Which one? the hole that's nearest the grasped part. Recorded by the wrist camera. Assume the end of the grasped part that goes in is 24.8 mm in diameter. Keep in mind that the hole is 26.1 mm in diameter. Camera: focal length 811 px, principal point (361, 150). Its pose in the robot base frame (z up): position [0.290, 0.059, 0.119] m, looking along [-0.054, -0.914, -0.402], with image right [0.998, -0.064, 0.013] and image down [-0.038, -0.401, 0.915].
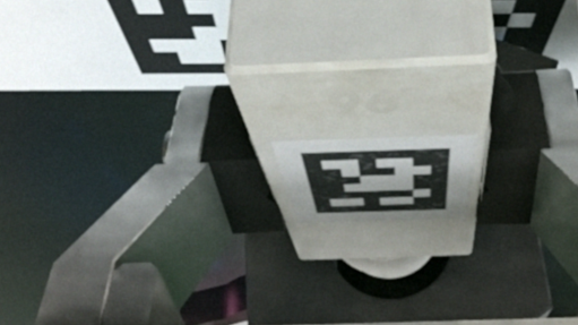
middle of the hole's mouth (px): (390, 238)
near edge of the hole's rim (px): (396, 298)
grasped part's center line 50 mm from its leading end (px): (375, 110)
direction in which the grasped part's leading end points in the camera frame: [0.07, 0.47, 0.88]
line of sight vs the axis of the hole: 18 degrees
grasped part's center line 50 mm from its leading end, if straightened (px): (378, 132)
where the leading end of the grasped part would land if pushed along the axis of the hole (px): (390, 237)
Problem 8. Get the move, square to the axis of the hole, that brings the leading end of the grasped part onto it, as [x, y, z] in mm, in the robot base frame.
[0.1, 0.0, 0.1]
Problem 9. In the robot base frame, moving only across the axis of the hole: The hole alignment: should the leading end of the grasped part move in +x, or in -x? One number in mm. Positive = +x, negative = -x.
0.1
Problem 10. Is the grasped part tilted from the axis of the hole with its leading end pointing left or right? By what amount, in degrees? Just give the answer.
0 degrees
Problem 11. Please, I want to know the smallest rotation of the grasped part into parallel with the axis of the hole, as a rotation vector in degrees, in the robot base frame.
[4, 0, -1]
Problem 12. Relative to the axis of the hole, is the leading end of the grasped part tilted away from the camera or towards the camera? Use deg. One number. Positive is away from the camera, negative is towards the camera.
-5
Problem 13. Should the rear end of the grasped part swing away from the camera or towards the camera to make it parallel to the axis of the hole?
towards
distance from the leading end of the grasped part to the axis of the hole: 0.1 mm
